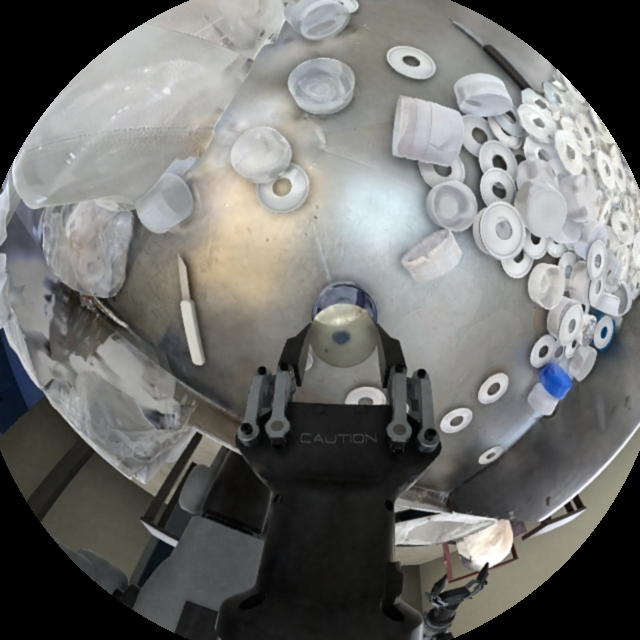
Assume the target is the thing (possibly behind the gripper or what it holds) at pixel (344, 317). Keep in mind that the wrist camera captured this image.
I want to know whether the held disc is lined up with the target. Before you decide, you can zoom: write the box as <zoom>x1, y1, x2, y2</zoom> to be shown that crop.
<zoom>260, 250, 400, 390</zoom>
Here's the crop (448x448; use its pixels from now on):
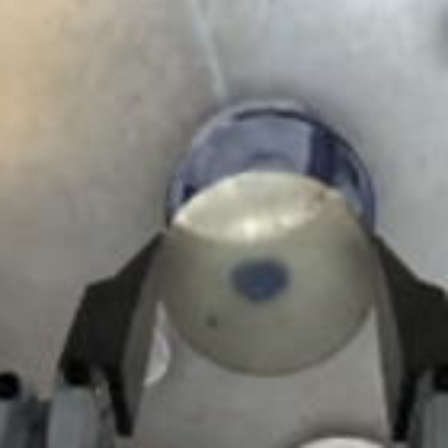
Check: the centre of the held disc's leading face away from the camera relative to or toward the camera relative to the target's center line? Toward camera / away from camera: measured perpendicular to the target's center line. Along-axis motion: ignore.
away
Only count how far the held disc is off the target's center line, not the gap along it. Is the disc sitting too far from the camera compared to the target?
Yes
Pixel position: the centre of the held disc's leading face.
[267, 276]
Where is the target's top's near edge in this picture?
[271, 111]
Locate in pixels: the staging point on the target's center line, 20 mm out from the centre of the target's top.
[269, 243]
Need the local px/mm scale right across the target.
3.4
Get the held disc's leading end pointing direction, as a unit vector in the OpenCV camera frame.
[0.11, -0.31, 0.95]
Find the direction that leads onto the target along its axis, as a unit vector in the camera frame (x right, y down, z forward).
[0.10, -0.36, 0.93]
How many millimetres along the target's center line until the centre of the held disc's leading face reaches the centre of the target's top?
Can't tell exactly from this far: about 21 to 44 mm. A closer look would settle it.
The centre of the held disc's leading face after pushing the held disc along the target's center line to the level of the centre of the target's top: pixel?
[268, 235]
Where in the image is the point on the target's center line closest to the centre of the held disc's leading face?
[269, 255]
